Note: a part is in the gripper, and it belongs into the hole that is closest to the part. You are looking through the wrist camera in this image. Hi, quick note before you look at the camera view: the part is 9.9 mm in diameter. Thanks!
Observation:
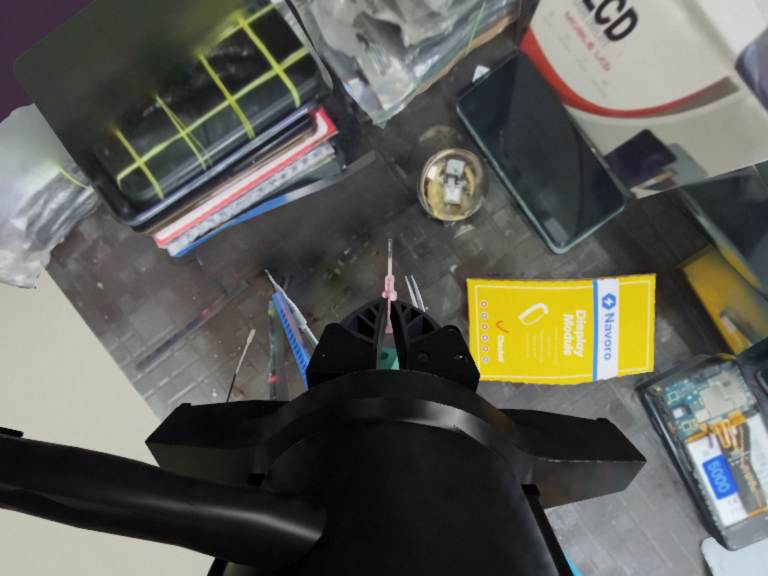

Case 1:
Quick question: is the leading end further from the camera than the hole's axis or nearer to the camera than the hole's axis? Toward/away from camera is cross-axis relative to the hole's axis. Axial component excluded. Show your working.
Leading end at (388, 329), hole at (381, 355)
Gap along the axis ≈ 24.7 mm
Pushed straight in, it lands at (389, 358)
Its miss has a component of 2.8 px nearer to the camera
Scale that way ≈ 0.77 px/mm
Offset = 2.8 / 0.77 = 3.6 mm
Final answer: Nearer

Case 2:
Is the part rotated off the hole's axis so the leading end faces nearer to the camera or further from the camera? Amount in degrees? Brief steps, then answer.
If it were straight, the part would be seen about 61° from end-on
It's seen about 61° from end-on
Its tail end leans 61 - 61 = 0°
Final answer: 0°

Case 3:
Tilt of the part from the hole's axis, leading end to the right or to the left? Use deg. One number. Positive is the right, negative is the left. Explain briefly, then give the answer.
Leading end at (388, 329)
50 mm back along its center line: (390, 262)
If it were straight, that would be at (388, 262)
The difference has a component of 1.8 px to the right
At about 1.5 px/mm, that's 1.8 / 1.5 = 1.2 mm
Its tail end leans asin(1.2 / 50) = 1° that way, so its leading end points to the left
Final answer: -1

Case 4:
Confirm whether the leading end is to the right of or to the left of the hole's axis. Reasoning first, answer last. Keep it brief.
Leading end at (388, 329), hole at (381, 355)
Gap along the axis ≈ 24.7 mm
Pushed straight in, it lands at (389, 358)
Its miss has a component of 7.5 px to the right
Scale that way ≈ 1.29 px/mm
Offset = 7.5 / 1.29 = 5.8 mm
Final answer: Right

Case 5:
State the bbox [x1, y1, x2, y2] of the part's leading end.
[381, 326, 395, 333]

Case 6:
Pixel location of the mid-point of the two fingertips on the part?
(389, 303)

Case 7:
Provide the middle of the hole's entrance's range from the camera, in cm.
19.3 cm

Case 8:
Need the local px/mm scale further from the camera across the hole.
0.8

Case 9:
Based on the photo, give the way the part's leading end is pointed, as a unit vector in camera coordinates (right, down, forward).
[-0.01, 0.94, 0.33]

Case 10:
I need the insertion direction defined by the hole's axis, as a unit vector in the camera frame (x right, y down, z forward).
[0.01, 0.95, 0.32]
